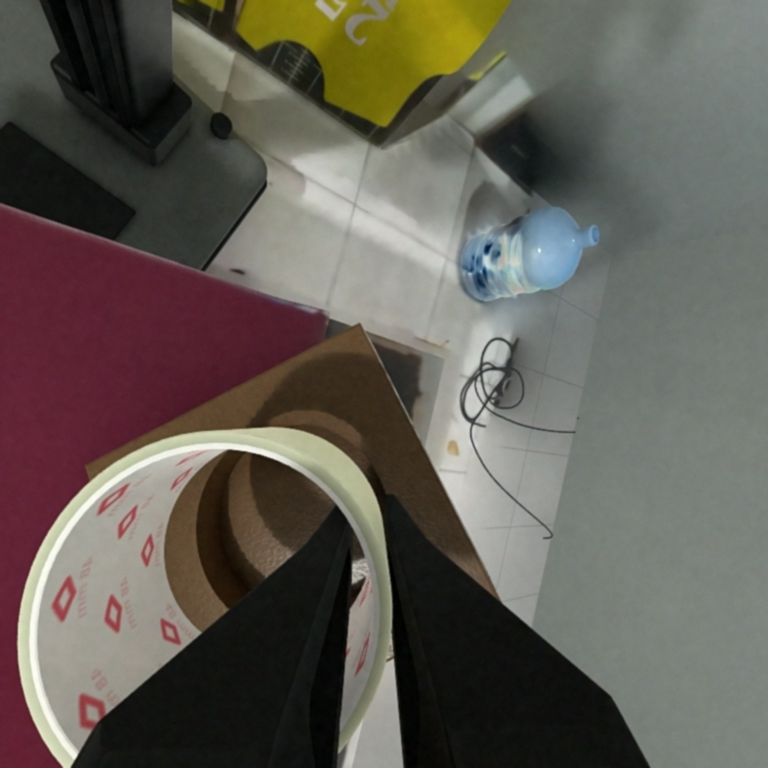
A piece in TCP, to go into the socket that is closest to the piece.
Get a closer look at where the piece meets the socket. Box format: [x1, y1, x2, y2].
[20, 318, 470, 768]
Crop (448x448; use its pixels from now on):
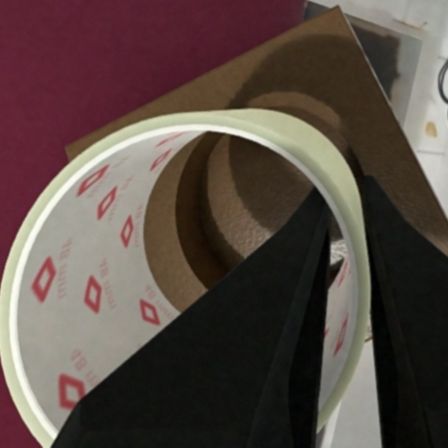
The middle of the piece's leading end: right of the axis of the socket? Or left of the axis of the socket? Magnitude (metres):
Right, 0.0020 m
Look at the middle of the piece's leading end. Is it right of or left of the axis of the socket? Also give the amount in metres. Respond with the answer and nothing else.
Right, 0.0020 m
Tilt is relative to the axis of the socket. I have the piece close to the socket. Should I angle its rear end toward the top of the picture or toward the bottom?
Top
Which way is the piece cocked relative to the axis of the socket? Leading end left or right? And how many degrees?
Left, 9 degrees
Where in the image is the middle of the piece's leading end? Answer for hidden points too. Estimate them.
(248,223)
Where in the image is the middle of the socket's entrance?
(269,205)
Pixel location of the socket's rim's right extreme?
(369,208)
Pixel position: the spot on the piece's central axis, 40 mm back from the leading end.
(202,279)
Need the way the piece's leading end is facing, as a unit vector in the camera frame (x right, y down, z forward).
[-0.04, 0.11, 0.99]
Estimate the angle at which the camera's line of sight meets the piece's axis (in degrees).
24 degrees
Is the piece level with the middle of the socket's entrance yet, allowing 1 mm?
No
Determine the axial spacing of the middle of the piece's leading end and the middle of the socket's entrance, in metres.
0.0246 m
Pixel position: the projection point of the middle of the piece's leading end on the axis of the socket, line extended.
(243,222)
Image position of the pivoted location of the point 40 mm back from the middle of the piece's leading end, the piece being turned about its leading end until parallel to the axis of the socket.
(179,272)
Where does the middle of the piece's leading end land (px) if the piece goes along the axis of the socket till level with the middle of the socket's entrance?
(273,206)
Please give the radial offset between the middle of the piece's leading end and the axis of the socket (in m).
0.0020 m
